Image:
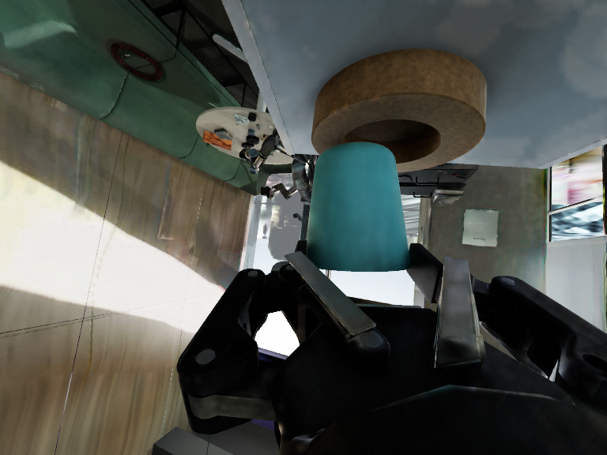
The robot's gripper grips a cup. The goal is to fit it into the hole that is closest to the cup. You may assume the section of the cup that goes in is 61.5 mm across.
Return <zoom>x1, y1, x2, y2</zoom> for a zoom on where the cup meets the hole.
<zoom>270, 80, 570, 380</zoom>
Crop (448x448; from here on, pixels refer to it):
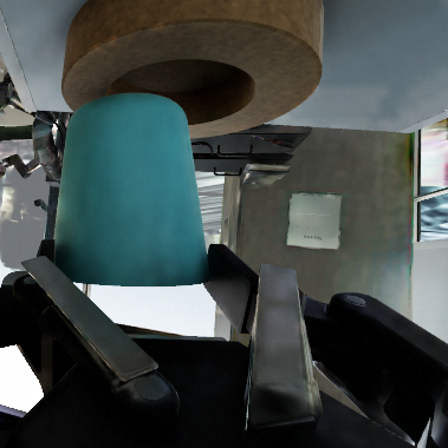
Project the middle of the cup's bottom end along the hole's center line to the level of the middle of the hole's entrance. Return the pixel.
(125, 102)
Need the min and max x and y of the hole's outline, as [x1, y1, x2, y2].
[106, 59, 256, 126]
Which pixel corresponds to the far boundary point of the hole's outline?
(169, 126)
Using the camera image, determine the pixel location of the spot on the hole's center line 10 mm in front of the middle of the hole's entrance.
(174, 118)
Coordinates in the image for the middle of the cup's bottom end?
(124, 109)
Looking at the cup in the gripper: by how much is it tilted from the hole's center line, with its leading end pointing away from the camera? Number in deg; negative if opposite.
-5
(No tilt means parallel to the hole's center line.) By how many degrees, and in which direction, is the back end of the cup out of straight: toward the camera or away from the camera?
5°, away from the camera
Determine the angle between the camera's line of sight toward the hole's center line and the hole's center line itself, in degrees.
64
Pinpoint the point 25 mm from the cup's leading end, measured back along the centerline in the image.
(125, 158)
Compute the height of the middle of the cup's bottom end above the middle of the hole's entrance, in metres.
0.0040
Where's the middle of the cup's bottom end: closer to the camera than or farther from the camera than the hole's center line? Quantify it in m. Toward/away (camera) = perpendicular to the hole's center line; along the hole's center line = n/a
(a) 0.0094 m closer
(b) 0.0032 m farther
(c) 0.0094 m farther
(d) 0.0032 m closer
b
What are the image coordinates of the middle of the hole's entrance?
(175, 99)
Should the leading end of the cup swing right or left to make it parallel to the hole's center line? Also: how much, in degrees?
5° right
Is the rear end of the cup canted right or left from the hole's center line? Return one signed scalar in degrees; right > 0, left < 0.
5
